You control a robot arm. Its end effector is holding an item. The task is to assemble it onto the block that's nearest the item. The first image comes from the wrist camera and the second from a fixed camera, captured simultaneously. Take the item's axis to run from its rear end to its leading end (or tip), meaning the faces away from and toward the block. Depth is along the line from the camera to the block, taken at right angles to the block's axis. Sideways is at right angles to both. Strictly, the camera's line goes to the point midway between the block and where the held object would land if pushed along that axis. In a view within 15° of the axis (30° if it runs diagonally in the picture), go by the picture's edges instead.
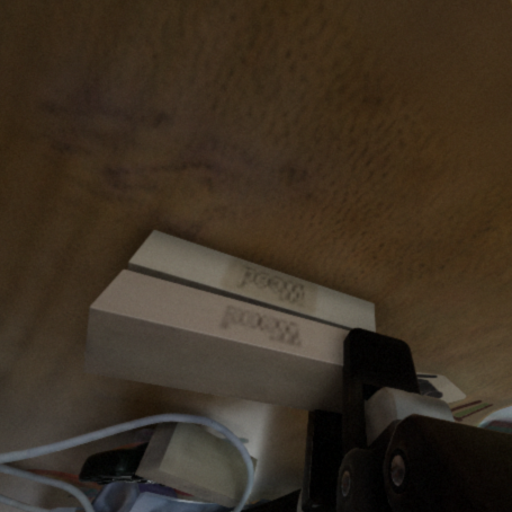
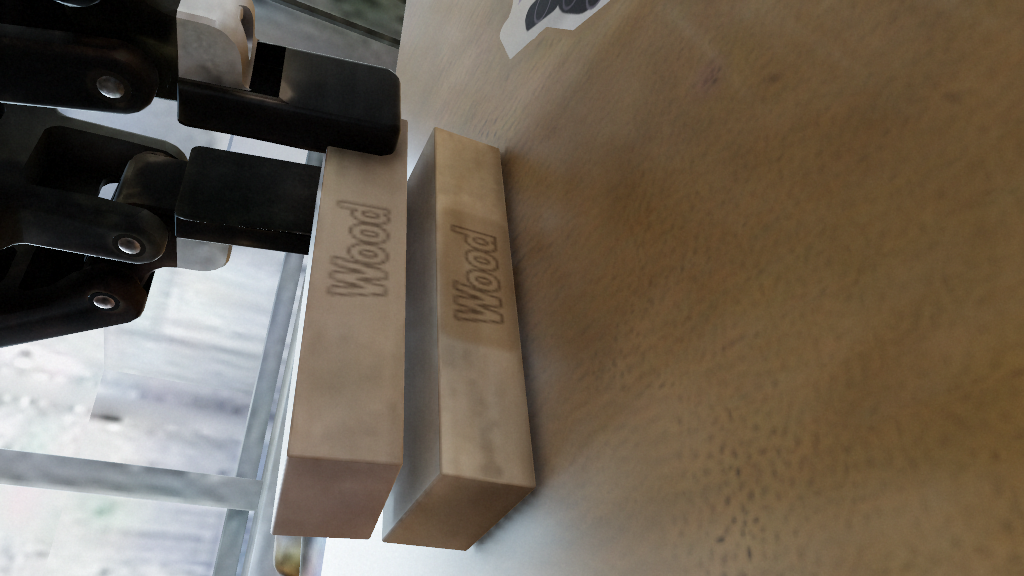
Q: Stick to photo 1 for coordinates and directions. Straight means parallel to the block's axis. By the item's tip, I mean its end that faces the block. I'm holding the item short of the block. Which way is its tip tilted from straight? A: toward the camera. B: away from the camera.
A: B

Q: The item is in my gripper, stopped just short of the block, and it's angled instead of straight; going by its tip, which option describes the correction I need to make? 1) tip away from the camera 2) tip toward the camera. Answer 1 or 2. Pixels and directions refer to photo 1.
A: 2

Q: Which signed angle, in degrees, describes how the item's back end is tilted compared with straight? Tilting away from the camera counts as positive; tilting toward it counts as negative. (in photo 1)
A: -8°
